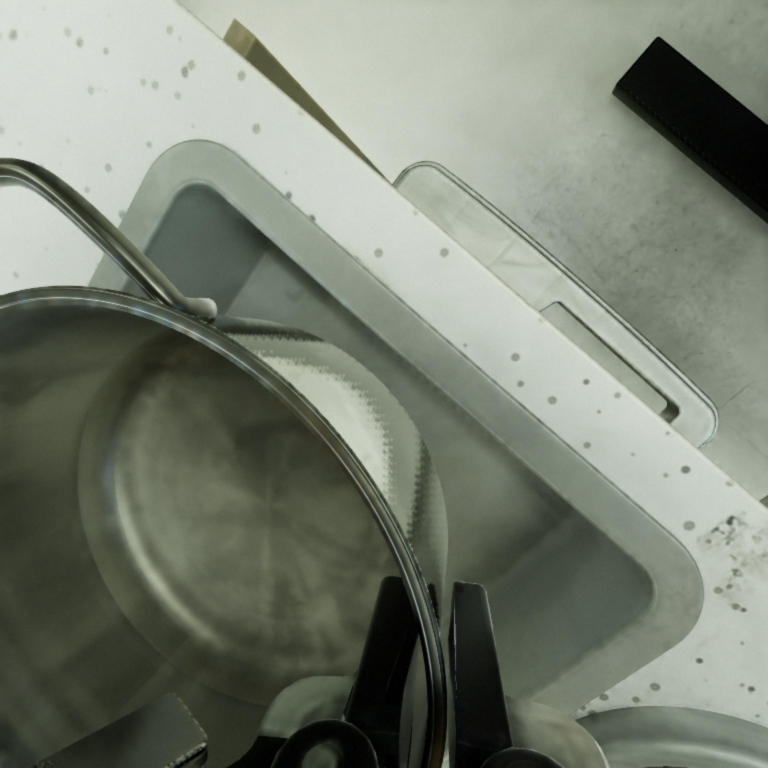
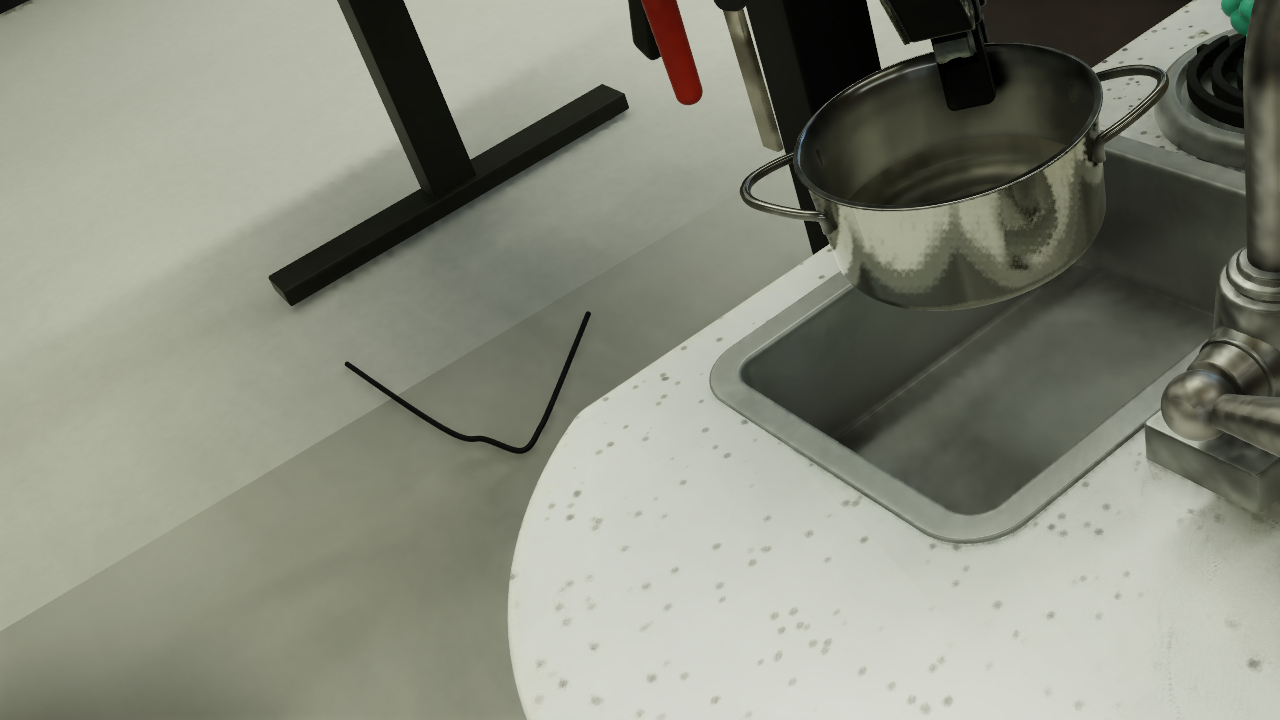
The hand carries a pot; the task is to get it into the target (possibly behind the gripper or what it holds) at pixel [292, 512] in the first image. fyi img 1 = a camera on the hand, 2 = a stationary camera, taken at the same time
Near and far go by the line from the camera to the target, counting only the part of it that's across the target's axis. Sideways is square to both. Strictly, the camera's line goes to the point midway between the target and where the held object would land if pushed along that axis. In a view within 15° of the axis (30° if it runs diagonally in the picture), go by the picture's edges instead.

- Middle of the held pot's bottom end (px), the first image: [268, 502]
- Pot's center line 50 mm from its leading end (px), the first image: [148, 599]
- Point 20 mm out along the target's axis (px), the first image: [267, 537]
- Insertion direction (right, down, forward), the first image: [0.25, -0.18, 0.95]
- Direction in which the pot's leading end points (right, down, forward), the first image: [0.26, -0.16, 0.95]
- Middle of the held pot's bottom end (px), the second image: [970, 239]
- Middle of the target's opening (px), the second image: [1025, 302]
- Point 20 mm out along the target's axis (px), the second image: [1019, 266]
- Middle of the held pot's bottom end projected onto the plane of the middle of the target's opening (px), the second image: [981, 295]
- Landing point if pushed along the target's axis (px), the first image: [308, 466]
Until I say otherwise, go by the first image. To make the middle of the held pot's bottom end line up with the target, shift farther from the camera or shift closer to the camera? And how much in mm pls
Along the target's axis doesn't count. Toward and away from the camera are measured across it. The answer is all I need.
Farther, 20.0 mm
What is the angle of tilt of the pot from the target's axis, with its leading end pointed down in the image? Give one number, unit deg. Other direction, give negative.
1
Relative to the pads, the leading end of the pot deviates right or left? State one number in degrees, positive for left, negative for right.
-7
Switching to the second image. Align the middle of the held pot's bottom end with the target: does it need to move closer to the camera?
Yes
